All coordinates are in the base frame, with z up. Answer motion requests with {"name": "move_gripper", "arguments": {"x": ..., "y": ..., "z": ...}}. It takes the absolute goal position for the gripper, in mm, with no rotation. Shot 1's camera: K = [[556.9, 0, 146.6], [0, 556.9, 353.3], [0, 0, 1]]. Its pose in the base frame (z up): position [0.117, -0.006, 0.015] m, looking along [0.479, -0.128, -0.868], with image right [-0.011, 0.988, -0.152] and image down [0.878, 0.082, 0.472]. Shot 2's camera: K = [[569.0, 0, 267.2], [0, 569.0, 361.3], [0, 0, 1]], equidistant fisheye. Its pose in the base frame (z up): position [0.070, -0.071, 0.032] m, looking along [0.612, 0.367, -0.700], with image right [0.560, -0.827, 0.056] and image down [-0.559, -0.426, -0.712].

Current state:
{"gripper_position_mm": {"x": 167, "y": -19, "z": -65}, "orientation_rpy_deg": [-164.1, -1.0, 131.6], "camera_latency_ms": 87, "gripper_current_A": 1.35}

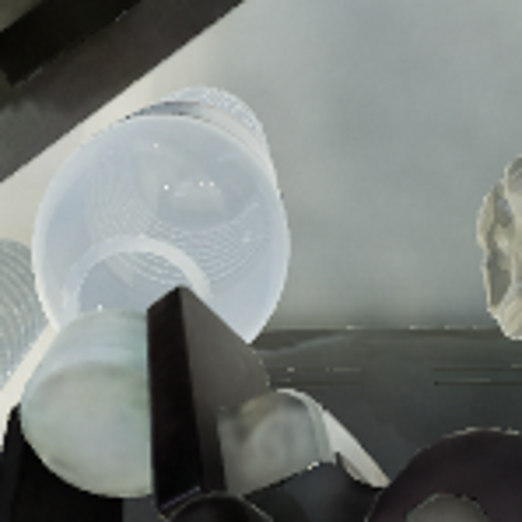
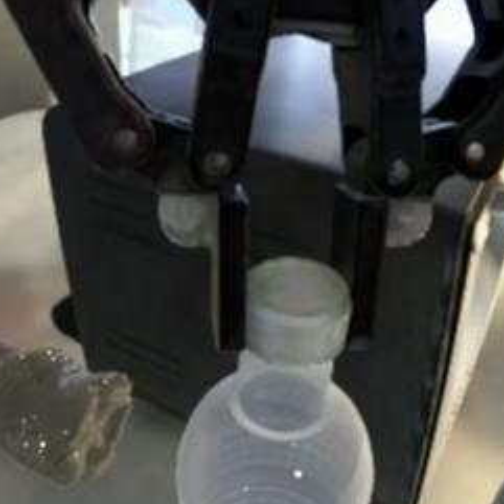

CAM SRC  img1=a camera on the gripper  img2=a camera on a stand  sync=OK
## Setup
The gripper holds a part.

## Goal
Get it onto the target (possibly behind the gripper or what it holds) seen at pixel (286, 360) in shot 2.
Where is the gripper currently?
{"x": 167, "y": -19, "z": -65}
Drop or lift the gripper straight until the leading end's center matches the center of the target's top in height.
{"name": "move_gripper", "arguments": {"x": 167, "y": -19, "z": -72}}
